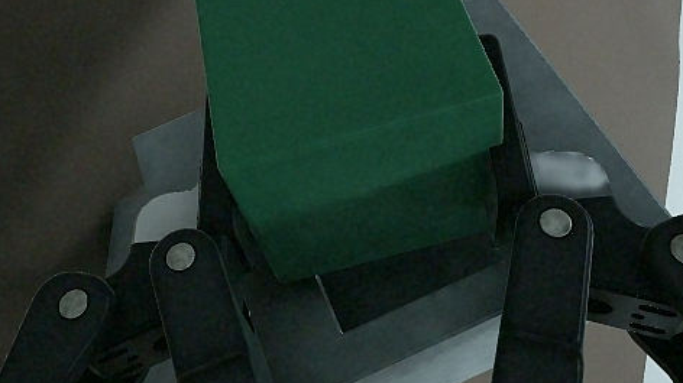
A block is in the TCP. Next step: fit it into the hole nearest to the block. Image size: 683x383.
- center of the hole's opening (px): (399, 186)
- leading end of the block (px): (364, 163)
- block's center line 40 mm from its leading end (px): (336, 54)
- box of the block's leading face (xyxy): [248, 58, 502, 286]
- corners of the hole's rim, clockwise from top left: (261, 147), (448, 65), (561, 233), (339, 335)
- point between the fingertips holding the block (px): (352, 66)
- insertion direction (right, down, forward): [0.21, 0.59, 0.78]
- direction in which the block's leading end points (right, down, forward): [0.19, 0.60, 0.77]
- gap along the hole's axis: 2.1 mm
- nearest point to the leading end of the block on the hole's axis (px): (398, 182)
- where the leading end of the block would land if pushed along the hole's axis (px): (365, 167)
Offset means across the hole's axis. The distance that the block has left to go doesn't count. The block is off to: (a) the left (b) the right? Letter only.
a
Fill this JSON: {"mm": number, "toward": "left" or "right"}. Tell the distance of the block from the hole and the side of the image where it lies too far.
{"mm": 6.4, "toward": "left"}
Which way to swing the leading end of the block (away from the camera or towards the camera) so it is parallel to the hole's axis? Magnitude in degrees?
away, 1°
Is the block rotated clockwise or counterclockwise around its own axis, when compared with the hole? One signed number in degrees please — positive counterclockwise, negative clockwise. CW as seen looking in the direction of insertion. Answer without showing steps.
-10
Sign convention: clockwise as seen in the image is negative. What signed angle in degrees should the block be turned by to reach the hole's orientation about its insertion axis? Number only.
10
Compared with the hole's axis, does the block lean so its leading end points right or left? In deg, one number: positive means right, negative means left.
-1
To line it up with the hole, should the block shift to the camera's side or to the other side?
the camera's side
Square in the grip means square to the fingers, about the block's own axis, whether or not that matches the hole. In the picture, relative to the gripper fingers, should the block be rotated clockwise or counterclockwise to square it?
It should be rotated clockwise.
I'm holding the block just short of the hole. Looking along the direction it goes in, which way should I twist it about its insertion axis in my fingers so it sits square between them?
Clockwise
